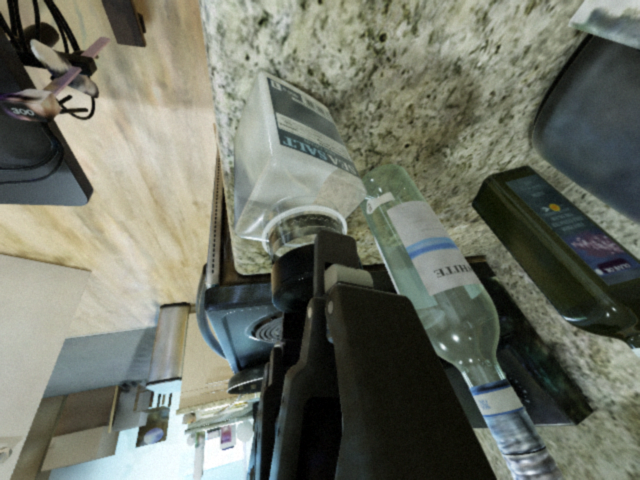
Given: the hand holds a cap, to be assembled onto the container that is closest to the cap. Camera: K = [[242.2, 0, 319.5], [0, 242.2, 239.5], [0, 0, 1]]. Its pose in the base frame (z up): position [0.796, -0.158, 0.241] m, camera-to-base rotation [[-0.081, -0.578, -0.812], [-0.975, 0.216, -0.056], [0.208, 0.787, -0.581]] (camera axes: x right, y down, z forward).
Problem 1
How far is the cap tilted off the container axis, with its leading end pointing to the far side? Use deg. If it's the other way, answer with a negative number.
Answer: 1
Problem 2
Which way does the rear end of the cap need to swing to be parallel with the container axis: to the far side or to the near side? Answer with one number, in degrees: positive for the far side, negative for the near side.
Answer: 1
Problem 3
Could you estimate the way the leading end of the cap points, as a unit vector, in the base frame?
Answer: [-0.02, -0.06, -1.00]
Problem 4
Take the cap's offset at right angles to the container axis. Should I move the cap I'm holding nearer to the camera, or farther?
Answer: I should move it nearer.
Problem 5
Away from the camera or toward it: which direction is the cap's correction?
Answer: Toward the camera.
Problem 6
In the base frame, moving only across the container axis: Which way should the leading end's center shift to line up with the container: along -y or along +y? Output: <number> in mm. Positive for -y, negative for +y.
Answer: -2
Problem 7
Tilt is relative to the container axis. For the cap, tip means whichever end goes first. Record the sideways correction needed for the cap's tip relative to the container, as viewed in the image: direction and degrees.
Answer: Left, 4°
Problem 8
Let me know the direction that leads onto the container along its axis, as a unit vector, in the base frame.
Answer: [0.00, 0.00, -1.00]
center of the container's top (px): (310, 257)
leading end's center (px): (316, 268)
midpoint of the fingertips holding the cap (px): (314, 262)
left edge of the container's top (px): (270, 266)
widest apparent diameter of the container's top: 80 px
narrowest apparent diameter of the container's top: 43 px
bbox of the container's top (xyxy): [269, 232, 348, 278]
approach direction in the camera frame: [-0.21, -0.79, 0.58]
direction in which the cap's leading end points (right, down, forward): [-0.14, -0.79, 0.60]
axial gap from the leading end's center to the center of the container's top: 5 mm
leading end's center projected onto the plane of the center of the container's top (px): (314, 261)
